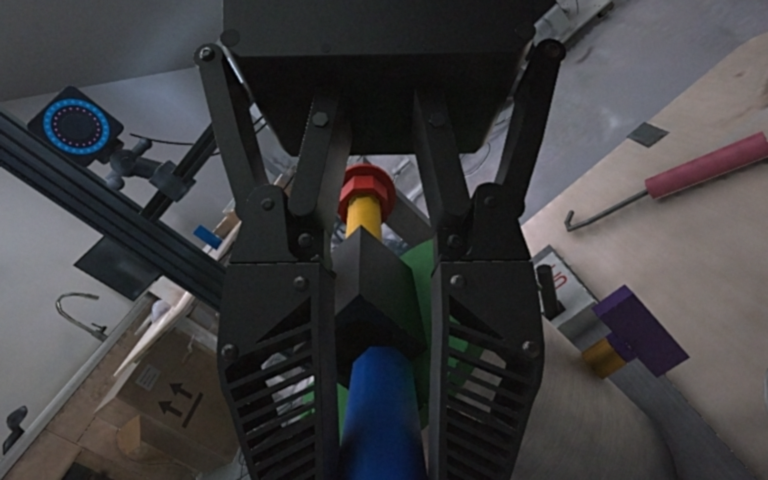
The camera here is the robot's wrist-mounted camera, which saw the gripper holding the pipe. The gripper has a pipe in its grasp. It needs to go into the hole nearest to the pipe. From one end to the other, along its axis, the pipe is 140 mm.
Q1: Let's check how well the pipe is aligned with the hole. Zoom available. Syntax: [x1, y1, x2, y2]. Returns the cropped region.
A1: [240, 230, 490, 480]
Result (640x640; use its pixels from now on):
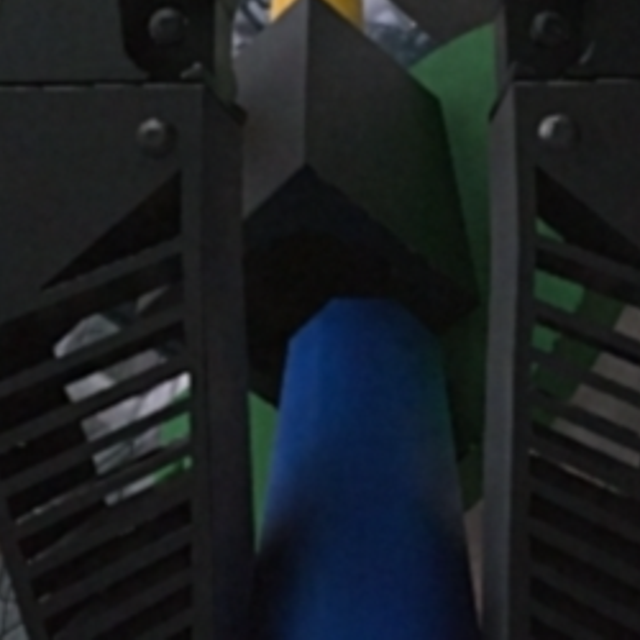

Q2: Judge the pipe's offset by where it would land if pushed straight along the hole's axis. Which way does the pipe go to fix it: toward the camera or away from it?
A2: Toward the camera, 4.5 mm.

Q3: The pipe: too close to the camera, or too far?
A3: Too far

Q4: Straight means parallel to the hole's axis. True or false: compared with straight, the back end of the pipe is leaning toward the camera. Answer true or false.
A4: true

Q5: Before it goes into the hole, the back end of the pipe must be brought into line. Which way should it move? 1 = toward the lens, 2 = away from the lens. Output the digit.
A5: 2

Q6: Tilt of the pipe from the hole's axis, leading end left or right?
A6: Right

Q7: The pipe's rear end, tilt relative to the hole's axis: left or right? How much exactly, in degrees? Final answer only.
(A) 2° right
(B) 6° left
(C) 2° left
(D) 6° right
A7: C

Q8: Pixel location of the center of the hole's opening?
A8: (309,309)

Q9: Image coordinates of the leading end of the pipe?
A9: (364,363)

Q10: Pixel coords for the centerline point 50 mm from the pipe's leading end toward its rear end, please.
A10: (363,590)

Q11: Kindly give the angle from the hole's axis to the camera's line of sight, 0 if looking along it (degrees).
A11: 40°

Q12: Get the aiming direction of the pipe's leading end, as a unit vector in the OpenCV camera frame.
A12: [0.00, -0.16, 0.99]

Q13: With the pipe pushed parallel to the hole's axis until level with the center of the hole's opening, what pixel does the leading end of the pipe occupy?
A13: (363,331)
